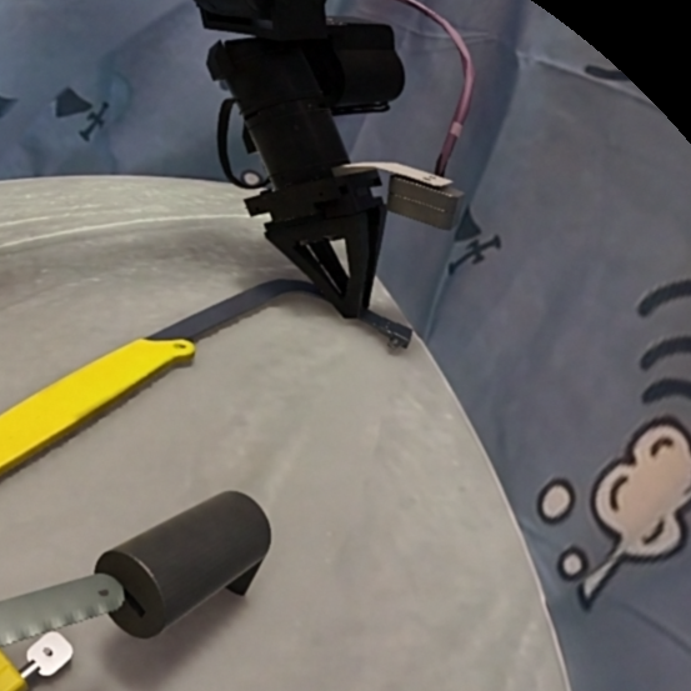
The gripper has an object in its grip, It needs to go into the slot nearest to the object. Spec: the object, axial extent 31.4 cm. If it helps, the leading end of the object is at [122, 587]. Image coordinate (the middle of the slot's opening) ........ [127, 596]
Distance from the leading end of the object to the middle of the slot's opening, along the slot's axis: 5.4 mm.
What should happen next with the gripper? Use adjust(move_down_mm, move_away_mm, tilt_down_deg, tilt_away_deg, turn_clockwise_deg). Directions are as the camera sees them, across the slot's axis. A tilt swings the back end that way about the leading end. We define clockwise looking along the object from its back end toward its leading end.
adjust(2.8, 7.6, 13, -5, 0)
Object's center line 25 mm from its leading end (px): [37, 612]
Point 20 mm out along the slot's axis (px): [74, 628]
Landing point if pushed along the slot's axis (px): [135, 579]
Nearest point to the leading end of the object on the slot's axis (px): [113, 604]
